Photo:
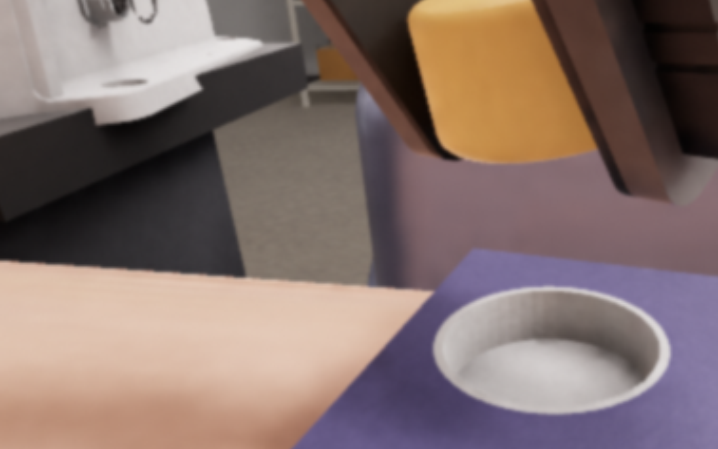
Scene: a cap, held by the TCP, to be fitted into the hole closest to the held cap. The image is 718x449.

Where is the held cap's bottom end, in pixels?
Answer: x=557, y=115

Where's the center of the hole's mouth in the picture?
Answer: x=549, y=340

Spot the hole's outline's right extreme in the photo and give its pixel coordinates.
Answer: x=659, y=342

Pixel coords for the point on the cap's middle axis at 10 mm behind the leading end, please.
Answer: x=544, y=34

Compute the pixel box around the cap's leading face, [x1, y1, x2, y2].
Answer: [439, 74, 684, 168]

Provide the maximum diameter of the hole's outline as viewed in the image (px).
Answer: 218 px

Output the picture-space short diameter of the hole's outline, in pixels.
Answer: 116 px

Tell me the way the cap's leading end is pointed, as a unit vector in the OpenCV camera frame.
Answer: [0.22, 0.83, 0.52]

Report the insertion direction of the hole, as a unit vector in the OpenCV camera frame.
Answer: [0.04, 0.88, 0.47]

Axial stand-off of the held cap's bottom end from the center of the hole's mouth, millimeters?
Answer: 33.7 mm

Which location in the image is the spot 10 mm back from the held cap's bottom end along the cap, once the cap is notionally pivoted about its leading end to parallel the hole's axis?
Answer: x=558, y=31

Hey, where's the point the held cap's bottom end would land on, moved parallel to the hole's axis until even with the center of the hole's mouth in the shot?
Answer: x=555, y=341

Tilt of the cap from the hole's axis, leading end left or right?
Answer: right

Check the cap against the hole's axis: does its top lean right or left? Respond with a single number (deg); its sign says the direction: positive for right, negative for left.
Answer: -10

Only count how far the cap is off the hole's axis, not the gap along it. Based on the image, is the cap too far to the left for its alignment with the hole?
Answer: No

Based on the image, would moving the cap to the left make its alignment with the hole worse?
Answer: No

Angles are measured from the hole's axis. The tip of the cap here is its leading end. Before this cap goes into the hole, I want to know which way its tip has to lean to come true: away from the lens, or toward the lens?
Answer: Toward the lens
